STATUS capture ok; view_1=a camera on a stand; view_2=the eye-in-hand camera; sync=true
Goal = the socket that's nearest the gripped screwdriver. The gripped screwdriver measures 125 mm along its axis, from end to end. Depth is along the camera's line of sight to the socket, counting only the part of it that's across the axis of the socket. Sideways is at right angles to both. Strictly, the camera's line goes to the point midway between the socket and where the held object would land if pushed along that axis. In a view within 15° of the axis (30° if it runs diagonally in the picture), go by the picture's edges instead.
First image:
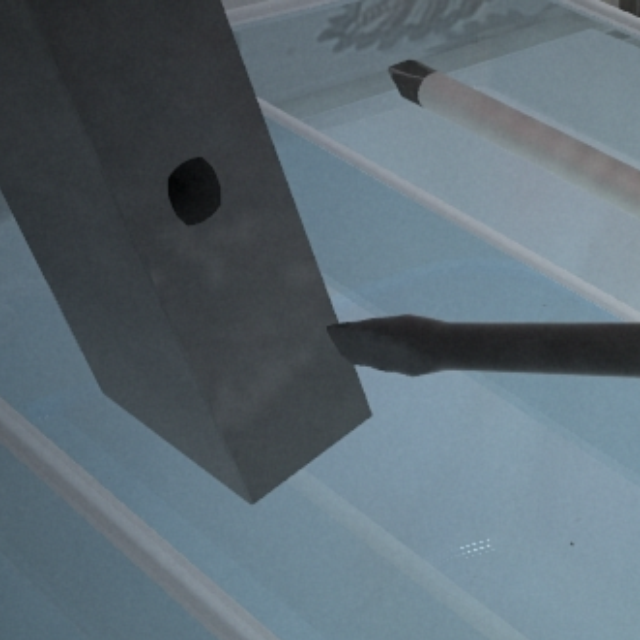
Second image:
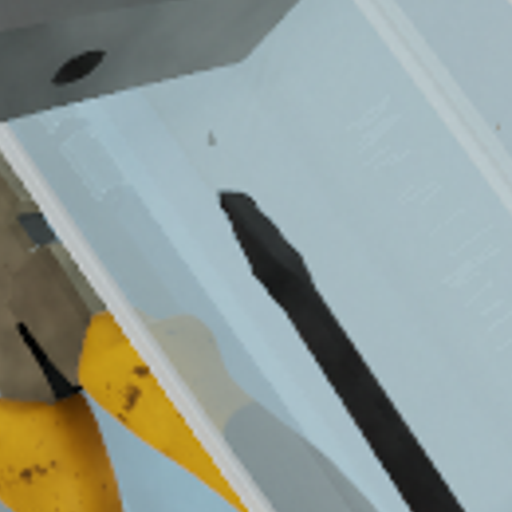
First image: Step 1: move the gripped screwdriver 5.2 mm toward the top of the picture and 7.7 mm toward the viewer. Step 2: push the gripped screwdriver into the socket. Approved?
Not yet. Swing the gripped screwdriver's rear end 18 degrees toward the bottom of the picture and 12 degrees away from the viewer, pivoting on its leading end. Then make that move, and push it straight in.
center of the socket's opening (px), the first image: (194, 191)
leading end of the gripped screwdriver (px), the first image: (337, 343)
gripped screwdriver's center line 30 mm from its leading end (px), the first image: (555, 348)
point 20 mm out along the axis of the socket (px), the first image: (317, 265)
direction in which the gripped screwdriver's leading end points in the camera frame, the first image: [-0.74, -0.04, 0.67]
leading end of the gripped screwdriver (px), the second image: (230, 193)
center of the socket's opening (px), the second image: (78, 67)
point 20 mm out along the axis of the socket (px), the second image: (184, 210)
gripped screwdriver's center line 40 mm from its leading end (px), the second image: (417, 479)
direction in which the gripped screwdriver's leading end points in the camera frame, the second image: [-0.51, -0.78, 0.37]
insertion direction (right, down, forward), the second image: [-0.60, -0.80, 0.00]
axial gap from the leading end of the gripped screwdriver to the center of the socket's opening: 19.7 mm
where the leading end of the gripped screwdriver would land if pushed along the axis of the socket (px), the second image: (130, 59)
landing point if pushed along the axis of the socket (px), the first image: (219, 269)
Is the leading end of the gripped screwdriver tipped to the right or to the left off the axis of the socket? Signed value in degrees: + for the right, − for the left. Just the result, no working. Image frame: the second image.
3
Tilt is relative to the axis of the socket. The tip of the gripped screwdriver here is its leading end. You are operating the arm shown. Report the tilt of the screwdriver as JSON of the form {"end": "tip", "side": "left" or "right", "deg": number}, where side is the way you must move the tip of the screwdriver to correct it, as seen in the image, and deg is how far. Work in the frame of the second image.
{"end": "tip", "side": "left", "deg": 3}
